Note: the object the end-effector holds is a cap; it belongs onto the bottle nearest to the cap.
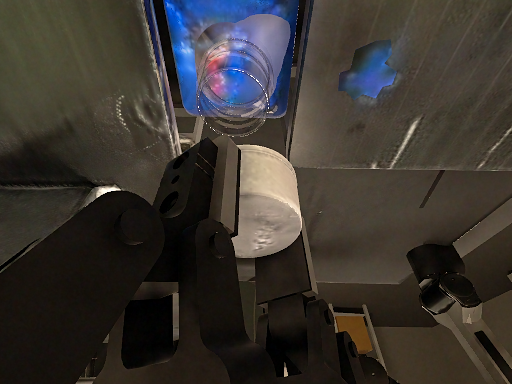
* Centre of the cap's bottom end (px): (246, 184)
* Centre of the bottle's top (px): (233, 106)
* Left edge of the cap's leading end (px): (196, 183)
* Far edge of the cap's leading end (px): (245, 214)
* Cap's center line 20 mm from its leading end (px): (247, 223)
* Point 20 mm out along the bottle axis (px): (232, 131)
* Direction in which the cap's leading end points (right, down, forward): [-0.03, -0.73, 0.68]
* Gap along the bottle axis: 32.2 mm
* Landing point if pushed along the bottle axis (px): (246, 139)
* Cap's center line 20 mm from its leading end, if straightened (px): (247, 223)

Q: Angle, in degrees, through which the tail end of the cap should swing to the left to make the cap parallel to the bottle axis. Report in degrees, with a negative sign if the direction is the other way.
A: 0

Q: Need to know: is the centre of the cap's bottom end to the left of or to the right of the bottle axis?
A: Right

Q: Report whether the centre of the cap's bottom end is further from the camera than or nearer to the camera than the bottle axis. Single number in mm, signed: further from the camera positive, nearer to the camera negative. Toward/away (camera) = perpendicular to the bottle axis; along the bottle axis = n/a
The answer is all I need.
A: 17.2

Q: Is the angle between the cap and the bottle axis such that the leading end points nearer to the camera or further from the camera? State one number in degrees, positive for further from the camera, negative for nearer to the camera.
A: -1
